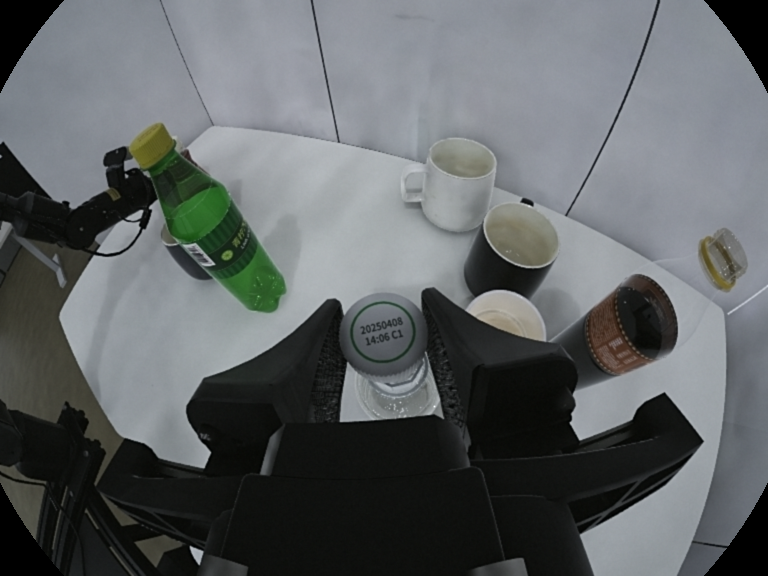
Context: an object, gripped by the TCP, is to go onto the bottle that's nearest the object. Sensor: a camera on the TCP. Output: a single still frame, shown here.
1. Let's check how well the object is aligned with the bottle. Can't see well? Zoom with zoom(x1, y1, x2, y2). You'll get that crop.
zoom(300, 270, 440, 410)
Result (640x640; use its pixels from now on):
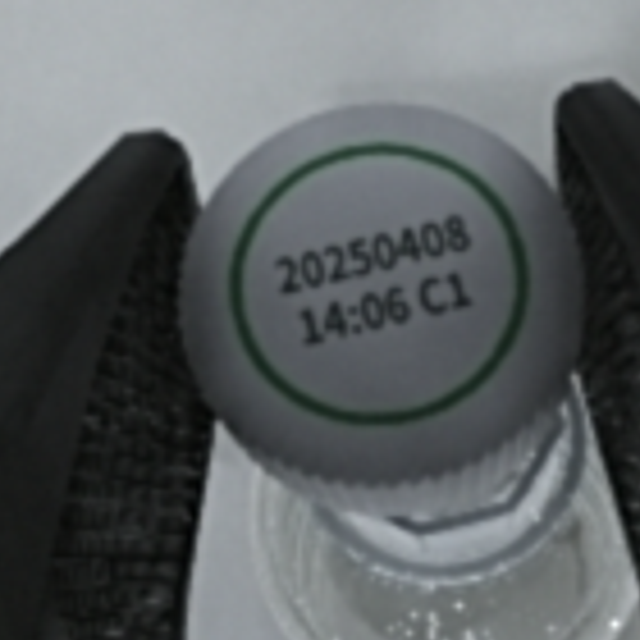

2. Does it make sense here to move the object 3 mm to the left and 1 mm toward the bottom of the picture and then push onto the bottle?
Not yet. That move goes the wrong way. Move the object 3 mm to the right and 1 mm toward the bottom of the picture. Then slide it straight on.

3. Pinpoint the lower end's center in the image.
(390, 335)

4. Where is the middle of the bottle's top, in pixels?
(436, 409)

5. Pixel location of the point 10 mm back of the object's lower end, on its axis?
(382, 297)

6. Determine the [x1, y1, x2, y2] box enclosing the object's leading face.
[206, 164, 577, 519]

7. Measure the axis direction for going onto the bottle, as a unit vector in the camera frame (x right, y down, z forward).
[0.07, 0.46, 0.89]

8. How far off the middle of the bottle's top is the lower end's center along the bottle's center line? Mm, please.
Can't tell exactly when looking along the axis: probably 16 to 31 mm. A look from the side would help.

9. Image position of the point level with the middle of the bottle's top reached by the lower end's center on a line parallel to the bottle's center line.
(404, 398)
